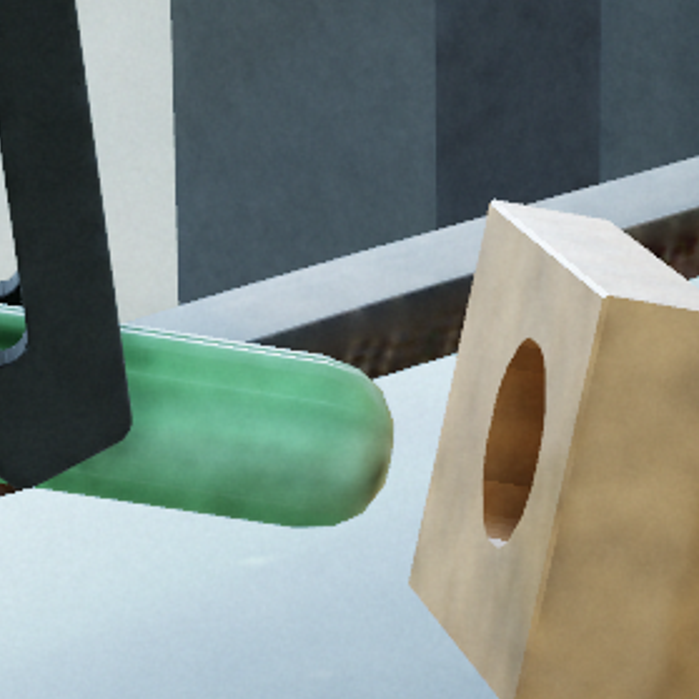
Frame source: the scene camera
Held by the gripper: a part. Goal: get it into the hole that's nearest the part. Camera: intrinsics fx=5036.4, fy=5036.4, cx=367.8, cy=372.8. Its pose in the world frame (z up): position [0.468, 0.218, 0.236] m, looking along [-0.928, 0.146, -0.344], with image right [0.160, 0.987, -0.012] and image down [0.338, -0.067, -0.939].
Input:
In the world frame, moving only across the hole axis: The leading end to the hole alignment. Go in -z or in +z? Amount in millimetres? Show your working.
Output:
Move down in the image ≈ -3.6 mm, along [0.32, -0.23, -0.92]
Move away from the camera ≈ -0.8 mm, along [-0.95, -0.08, -0.31]
z: -3.6 × -0.92 + -0.8 × -0.31 = 3.6 mm
So: 3.6 mm +z
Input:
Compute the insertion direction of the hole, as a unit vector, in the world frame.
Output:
[0.00, 0.97, -0.24]
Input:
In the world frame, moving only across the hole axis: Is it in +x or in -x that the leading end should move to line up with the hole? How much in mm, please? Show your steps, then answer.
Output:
Move down in the image ≈ -3.6 mm, along [0.32, -0.23, -0.92]
Move away from the camera ≈ -0.8 mm, along [-0.95, -0.08, -0.31]
x: -3.6 × 0.32 + -0.8 × -0.95 = -0.4 mm
So: 0.4 mm -x
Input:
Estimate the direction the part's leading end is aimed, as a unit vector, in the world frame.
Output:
[0.06, 0.98, -0.21]
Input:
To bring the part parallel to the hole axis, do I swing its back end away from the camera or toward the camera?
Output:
toward
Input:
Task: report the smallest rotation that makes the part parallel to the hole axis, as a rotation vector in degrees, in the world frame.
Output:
[-2, 1, 4]
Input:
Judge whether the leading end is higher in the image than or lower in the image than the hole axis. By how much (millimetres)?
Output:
3.6 mm lower
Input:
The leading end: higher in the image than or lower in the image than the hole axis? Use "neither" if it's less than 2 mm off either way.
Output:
lower
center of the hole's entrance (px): (513, 442)
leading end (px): (389, 454)
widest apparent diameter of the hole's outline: 210 px
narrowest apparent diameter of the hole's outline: 53 px
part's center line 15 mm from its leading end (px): (258, 433)
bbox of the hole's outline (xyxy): [482, 338, 545, 546]
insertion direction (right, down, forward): [0.96, 0.16, 0.23]
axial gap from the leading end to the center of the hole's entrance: 13.7 mm
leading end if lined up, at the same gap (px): (396, 422)
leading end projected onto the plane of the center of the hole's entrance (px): (506, 473)
